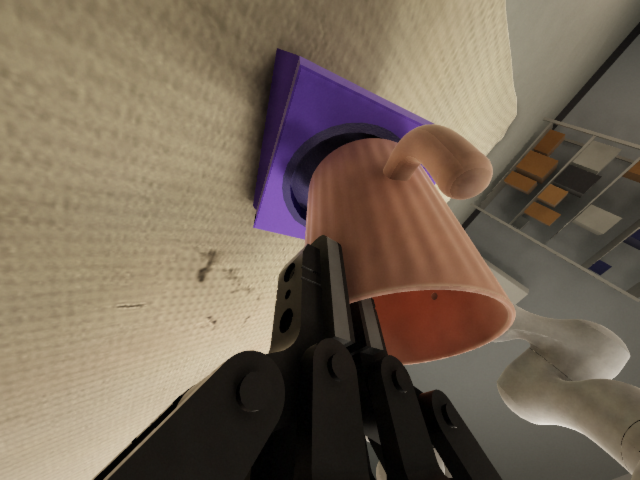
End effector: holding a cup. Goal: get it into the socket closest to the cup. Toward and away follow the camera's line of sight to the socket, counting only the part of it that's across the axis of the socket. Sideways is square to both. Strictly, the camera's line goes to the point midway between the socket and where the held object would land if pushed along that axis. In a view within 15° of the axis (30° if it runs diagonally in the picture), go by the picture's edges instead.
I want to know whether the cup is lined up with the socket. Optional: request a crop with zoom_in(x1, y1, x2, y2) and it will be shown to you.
zoom_in(160, 70, 500, 410)
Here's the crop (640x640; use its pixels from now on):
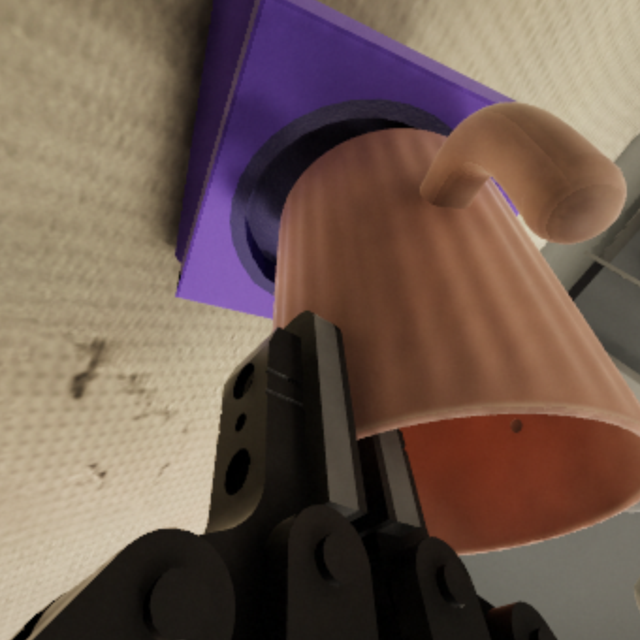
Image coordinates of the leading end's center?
[383, 229]
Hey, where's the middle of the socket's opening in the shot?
[353, 228]
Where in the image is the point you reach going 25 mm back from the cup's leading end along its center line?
[394, 276]
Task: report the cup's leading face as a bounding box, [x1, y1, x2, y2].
[280, 126, 491, 302]
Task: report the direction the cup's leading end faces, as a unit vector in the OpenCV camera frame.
[-0.02, -0.74, 0.68]
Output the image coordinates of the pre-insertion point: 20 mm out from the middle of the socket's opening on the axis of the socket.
[362, 262]
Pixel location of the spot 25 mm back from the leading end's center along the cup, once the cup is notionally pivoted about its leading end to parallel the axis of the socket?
[399, 275]
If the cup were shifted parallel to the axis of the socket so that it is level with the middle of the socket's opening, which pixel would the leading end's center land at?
[380, 220]
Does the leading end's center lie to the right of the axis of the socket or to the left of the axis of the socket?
right
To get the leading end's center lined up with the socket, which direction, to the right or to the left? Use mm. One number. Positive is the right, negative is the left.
-10.3
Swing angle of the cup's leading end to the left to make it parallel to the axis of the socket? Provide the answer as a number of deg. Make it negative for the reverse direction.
3
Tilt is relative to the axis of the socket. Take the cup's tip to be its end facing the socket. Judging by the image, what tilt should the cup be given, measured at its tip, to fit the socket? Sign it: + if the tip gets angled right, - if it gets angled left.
-3°
